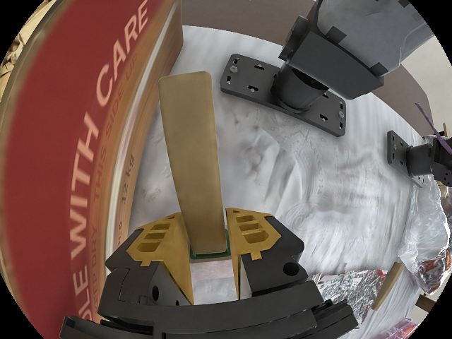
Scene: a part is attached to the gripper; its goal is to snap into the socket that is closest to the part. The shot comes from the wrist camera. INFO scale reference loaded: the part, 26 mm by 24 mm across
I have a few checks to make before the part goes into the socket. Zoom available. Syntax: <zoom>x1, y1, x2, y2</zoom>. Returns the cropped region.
<zoom>120, 120, 300, 300</zoom>
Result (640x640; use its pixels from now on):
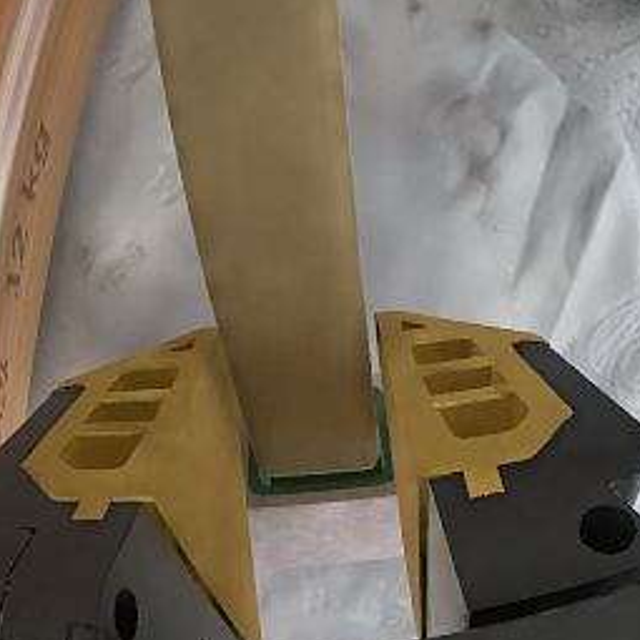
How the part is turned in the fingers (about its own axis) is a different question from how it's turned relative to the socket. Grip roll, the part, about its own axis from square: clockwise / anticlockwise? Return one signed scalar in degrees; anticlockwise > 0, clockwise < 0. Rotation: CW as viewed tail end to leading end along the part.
-2.2
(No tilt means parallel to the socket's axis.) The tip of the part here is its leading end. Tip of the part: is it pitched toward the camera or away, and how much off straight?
Toward, 1.5°
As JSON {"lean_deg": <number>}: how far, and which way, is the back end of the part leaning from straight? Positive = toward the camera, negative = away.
{"lean_deg": -1.5}
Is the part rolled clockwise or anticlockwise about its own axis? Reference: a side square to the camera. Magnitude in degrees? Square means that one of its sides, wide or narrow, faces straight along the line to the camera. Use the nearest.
Clockwise, 7.4°
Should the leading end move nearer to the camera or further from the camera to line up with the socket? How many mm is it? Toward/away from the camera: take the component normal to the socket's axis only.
Further, 3.9 mm
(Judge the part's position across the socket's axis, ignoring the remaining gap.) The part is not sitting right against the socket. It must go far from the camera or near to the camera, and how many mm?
Far from the camera, by 3.9 mm.
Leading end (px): (319, 437)
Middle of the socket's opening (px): (319, 438)
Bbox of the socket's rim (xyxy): [258, 392, 386, 487]
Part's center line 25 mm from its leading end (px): (304, 356)
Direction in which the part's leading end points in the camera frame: [0.07, 0.90, 0.42]
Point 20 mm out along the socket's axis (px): (308, 380)
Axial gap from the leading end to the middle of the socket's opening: 5.1 mm
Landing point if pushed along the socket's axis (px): (322, 450)
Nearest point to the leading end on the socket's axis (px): (316, 424)
